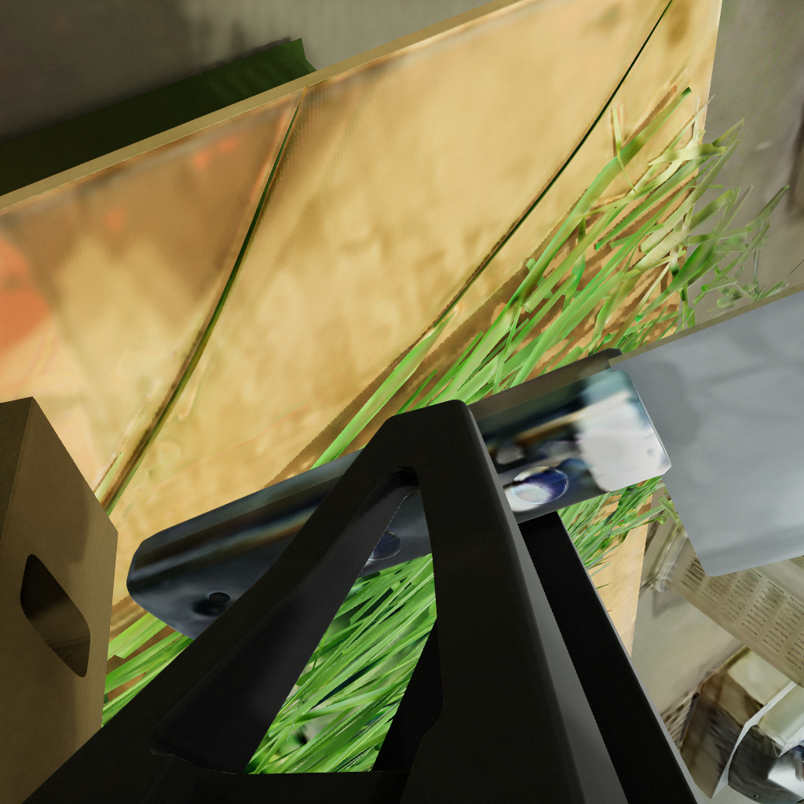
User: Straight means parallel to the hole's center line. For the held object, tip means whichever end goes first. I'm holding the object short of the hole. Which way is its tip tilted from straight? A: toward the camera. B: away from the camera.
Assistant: B
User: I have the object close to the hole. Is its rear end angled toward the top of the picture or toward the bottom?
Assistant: Top
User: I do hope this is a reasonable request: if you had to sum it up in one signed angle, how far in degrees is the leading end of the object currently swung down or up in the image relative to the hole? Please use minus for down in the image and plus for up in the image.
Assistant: -3°
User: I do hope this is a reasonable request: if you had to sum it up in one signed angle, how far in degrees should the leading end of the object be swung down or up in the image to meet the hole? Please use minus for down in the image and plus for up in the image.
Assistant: +3°
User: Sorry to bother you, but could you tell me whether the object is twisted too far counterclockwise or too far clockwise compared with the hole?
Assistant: Clockwise
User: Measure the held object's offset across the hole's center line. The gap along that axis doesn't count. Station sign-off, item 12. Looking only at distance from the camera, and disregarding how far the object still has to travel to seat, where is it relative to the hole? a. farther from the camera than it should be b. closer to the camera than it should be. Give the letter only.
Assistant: b
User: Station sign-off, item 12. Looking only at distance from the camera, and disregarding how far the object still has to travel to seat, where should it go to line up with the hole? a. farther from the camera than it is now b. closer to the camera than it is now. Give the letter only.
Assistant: a
